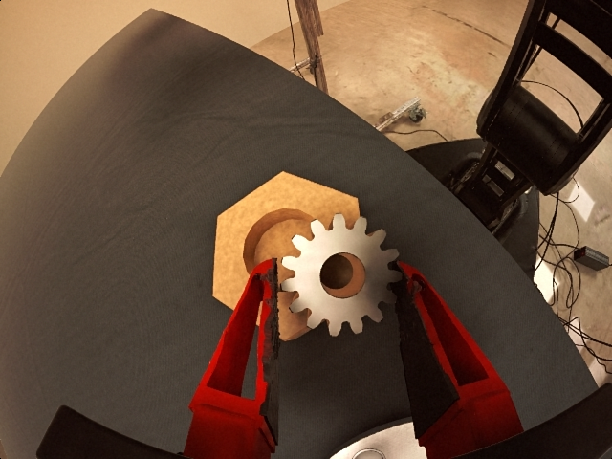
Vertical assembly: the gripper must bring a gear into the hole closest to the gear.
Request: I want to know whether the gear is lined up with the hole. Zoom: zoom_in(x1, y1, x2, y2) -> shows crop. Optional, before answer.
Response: zoom_in(180, 140, 470, 430)
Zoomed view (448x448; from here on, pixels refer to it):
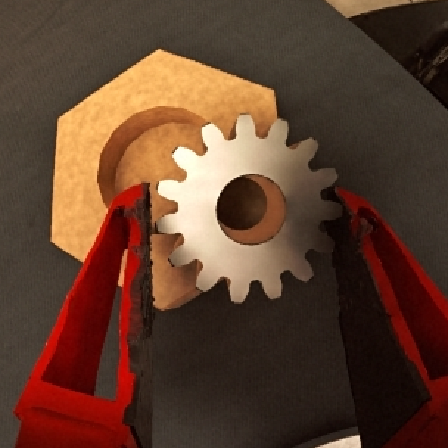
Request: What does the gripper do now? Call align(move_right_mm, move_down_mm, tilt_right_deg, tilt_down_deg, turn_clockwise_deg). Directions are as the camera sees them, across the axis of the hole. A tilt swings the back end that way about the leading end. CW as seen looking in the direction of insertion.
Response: align(-26.4, -14.2, -10, -14, 0)
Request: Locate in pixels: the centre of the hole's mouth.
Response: (158, 167)
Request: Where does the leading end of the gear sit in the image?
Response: (240, 203)
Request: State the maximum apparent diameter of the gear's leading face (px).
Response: 150 px
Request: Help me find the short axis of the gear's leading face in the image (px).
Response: 147 px
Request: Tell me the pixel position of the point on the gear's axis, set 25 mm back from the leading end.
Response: (251, 209)
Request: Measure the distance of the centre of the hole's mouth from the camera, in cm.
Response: 13.0 cm
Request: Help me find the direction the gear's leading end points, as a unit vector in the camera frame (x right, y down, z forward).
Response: [0.02, 0.11, 0.99]
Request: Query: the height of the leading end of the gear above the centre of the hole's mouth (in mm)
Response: 7.9 mm
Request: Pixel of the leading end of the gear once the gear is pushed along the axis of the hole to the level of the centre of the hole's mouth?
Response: (243, 208)
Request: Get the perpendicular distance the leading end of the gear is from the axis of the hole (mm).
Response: 30.0 mm
